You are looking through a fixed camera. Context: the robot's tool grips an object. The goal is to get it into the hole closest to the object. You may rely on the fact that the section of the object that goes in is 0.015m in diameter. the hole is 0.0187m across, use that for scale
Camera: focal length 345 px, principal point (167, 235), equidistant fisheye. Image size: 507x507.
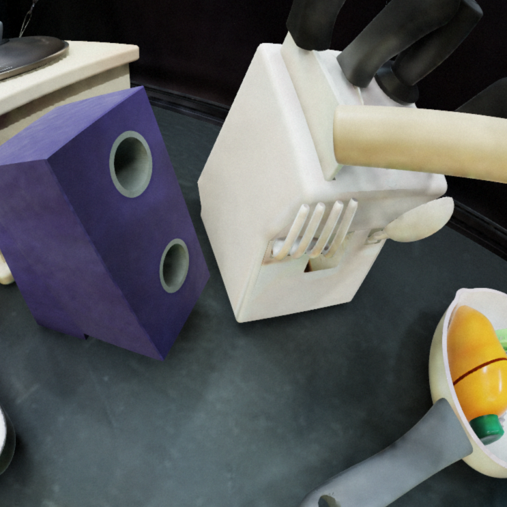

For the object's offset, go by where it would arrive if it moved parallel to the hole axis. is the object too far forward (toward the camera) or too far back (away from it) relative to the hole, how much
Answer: too far forward, 4.5 mm
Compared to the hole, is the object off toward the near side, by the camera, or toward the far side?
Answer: Toward the near side, 4.5 mm.
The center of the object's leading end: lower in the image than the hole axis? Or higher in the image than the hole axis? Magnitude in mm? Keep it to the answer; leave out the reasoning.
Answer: Higher, 6.6 mm
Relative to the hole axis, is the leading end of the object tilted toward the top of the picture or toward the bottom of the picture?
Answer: Up
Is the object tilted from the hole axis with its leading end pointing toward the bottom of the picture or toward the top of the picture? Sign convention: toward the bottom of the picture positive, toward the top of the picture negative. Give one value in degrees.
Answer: -1.5
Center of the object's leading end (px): (335, 134)
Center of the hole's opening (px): (132, 164)
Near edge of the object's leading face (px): (332, 133)
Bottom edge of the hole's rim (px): (134, 191)
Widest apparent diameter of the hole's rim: 54 px
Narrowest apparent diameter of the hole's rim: 35 px
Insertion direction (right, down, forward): [-0.84, -0.08, 0.54]
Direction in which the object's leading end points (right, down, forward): [-0.82, -0.11, 0.56]
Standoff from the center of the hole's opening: 66.2 mm
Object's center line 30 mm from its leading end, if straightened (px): (454, 140)
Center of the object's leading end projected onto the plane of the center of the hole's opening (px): (122, 145)
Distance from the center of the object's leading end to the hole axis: 8.0 mm
